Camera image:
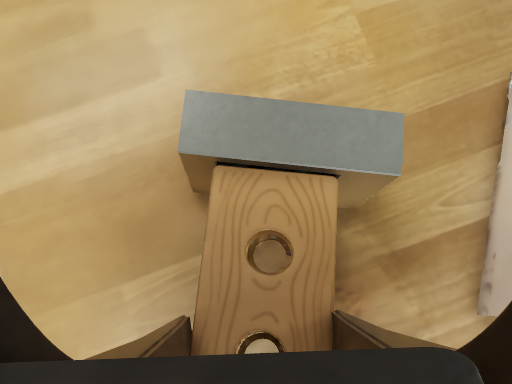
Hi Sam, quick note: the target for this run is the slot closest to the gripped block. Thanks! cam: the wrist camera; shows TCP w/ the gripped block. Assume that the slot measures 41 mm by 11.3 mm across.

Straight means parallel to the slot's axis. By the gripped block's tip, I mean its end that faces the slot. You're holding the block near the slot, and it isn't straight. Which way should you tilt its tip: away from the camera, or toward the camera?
toward

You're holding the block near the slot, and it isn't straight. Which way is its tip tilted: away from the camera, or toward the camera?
away

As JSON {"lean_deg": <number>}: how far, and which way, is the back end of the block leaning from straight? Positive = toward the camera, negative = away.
{"lean_deg": 7}

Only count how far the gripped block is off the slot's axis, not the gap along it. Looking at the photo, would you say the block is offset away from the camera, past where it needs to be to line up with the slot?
No

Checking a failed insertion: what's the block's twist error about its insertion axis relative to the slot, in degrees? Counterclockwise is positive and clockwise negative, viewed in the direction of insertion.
4°

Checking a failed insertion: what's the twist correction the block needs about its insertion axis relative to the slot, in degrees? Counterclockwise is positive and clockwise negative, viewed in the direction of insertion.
-4°
